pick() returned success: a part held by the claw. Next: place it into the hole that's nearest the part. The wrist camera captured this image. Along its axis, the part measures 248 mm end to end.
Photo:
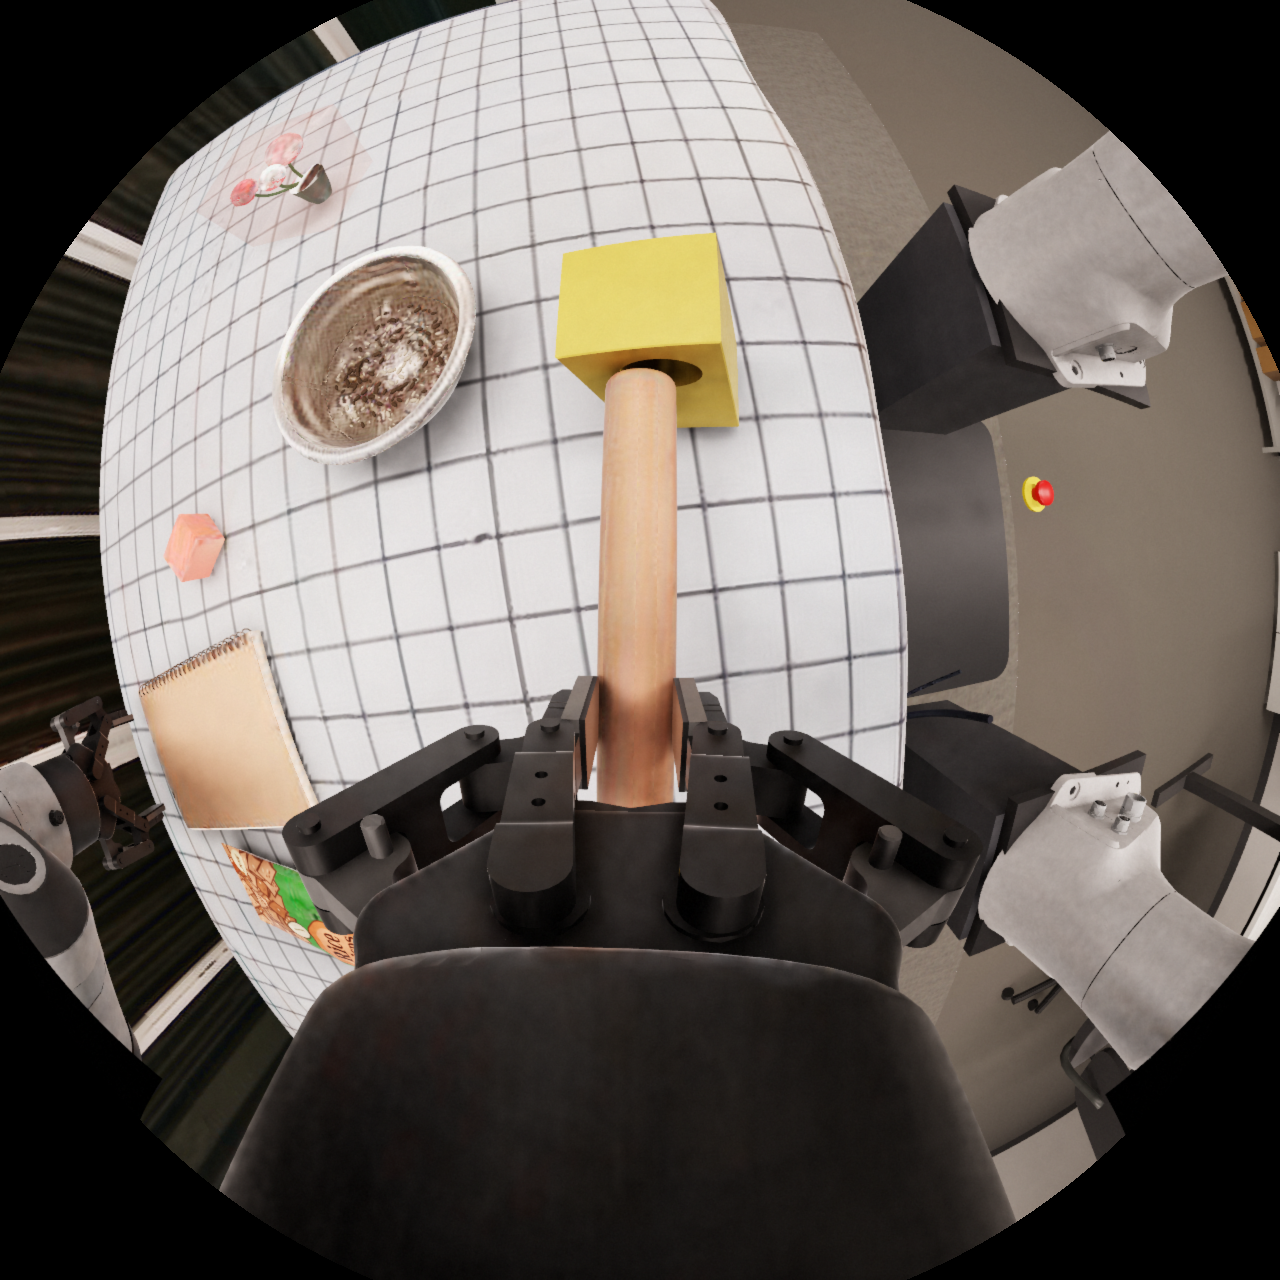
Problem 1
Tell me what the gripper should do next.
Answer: Swing the part's rear end 11° away from the camera, pivoting on its leading end. Shift the part 8 mm right. Then push it straight in.
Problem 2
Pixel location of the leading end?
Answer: (640,381)
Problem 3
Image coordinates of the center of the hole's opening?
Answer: (660,374)
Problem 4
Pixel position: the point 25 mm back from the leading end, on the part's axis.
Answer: (639,436)
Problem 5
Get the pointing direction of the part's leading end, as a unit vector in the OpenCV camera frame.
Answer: [0.01, -1.00, 0.03]
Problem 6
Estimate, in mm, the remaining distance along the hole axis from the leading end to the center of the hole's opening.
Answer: 4 mm
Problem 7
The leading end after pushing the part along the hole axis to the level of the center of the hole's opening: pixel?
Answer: (640,373)
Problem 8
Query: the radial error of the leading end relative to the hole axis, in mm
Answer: 8
